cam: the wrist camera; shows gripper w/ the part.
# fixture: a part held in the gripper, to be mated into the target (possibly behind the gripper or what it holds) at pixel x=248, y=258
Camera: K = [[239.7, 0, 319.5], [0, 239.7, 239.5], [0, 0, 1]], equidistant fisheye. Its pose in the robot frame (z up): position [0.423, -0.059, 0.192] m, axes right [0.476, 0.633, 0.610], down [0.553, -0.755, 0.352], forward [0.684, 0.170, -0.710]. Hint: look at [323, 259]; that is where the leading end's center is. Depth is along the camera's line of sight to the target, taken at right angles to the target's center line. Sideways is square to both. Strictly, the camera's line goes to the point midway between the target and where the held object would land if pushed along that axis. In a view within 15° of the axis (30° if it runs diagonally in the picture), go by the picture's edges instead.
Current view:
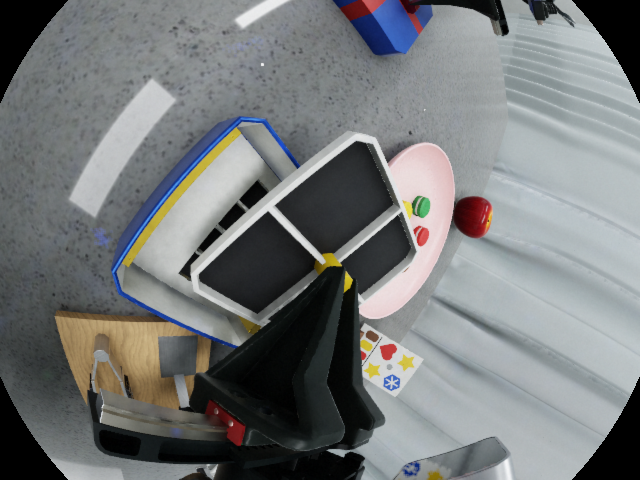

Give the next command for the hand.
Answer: Tilt the part's tail end 16 degrees up in the image, pivoting on its leading end. Shift the part 26.8 mm down in the image and 26.3 mm closer to the camera. Then push it straight in.

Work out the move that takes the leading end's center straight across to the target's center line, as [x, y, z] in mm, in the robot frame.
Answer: [-25.5, -27.5, 0.0]

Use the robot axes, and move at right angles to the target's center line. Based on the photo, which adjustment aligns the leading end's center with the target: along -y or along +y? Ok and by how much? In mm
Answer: 27.5 mm -y

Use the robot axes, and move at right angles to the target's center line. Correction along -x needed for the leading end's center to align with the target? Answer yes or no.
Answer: Yes

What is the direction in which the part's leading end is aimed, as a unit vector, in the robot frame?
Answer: [0.01, 0.28, -0.96]
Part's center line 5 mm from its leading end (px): [326, 264]
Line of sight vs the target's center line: 34 degrees
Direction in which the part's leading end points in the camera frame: [-0.40, -0.55, 0.74]
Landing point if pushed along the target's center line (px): [302, 245]
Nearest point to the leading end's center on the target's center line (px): [264, 275]
